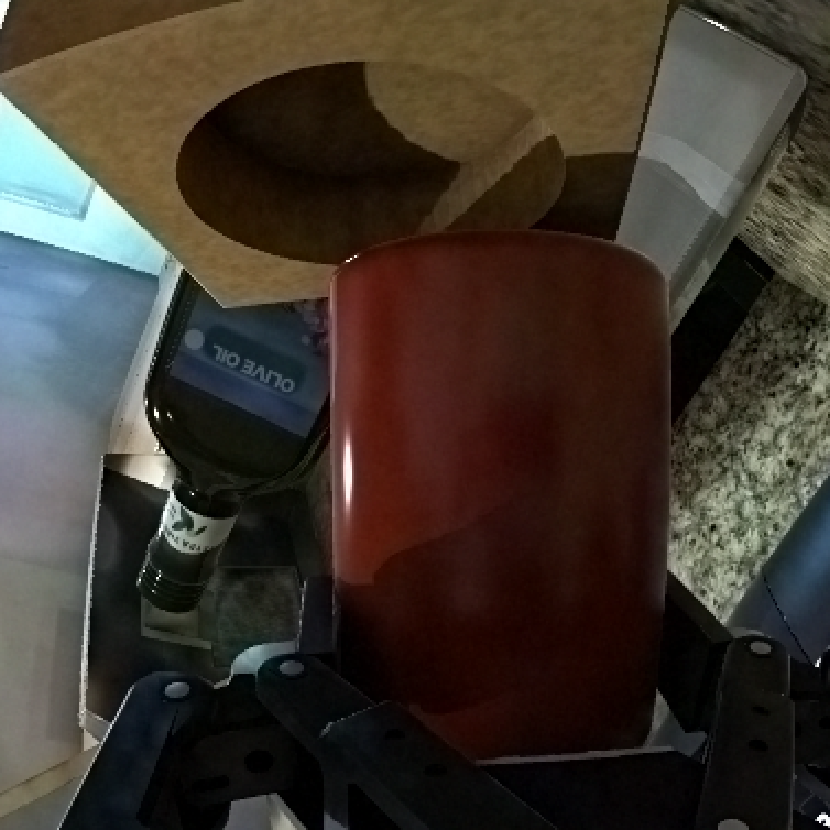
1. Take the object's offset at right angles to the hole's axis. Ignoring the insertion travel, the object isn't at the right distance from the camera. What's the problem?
It's too far from the camera.
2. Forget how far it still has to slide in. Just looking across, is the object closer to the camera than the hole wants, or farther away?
farther away
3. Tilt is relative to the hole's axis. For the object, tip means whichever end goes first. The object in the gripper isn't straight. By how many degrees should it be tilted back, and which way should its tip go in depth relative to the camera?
13°, tip away from the camera
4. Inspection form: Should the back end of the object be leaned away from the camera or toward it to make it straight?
The back end should be leaned 13° toward the camera.
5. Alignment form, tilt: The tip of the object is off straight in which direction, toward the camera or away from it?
The tip is off straight by 13° toward the camera.
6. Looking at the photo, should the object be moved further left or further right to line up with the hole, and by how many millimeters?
Further left, 24.5 mm
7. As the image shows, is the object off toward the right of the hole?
Yes
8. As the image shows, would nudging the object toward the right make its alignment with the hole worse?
Yes
